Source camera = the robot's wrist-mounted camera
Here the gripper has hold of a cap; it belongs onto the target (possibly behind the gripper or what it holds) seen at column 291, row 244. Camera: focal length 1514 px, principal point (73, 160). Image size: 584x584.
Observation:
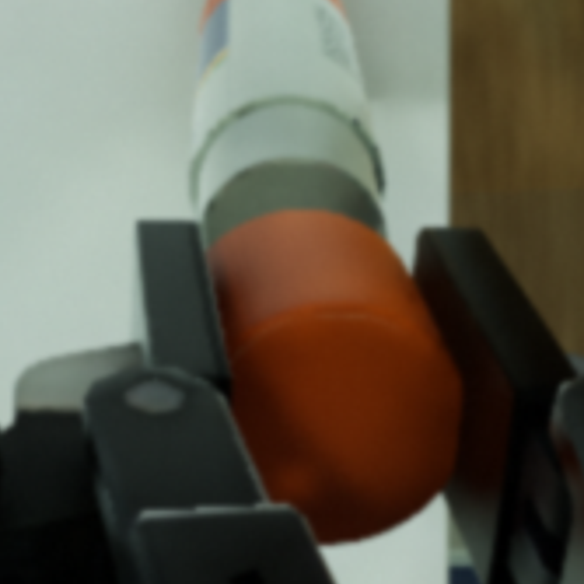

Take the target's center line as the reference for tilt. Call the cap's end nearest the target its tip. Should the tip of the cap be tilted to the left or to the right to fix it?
The tip should be tilted to the right.
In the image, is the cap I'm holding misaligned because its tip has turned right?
No
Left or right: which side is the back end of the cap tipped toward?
Right
